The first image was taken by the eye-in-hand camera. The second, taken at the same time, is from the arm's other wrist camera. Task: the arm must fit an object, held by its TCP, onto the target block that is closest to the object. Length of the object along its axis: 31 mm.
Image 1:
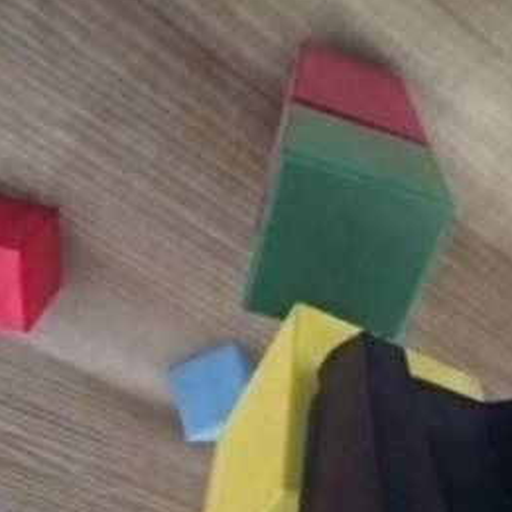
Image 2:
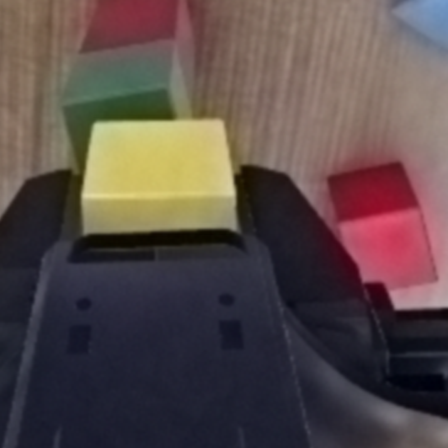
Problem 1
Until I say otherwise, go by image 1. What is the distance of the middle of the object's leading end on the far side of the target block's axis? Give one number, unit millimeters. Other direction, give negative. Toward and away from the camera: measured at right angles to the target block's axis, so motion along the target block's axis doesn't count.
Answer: 12
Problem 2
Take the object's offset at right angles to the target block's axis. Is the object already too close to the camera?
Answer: No
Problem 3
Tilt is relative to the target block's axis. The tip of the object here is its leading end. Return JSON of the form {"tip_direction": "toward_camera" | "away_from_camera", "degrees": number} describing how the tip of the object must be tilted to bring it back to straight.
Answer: {"tip_direction": "away_from_camera", "degrees": 4}
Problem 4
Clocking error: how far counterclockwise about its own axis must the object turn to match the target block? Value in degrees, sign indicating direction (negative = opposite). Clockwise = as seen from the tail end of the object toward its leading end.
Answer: 11
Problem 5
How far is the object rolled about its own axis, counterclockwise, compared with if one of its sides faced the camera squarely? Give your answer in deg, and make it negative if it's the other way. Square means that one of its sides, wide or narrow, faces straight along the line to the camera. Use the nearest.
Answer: -29
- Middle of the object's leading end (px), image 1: [343, 408]
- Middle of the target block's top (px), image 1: [343, 262]
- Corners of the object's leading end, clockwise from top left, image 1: [296, 298], [480, 377], [377, 489], [216, 436]
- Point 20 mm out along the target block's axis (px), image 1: [344, 327]
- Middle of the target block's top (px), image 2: [125, 144]
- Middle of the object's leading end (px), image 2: [159, 178]
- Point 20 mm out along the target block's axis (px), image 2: [116, 188]
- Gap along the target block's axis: 24 mm
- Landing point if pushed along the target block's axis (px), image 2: [165, 126]
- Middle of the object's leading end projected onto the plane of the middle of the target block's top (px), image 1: [341, 322]
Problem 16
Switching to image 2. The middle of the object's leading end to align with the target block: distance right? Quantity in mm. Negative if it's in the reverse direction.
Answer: -9
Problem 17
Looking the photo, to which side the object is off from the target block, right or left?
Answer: Right
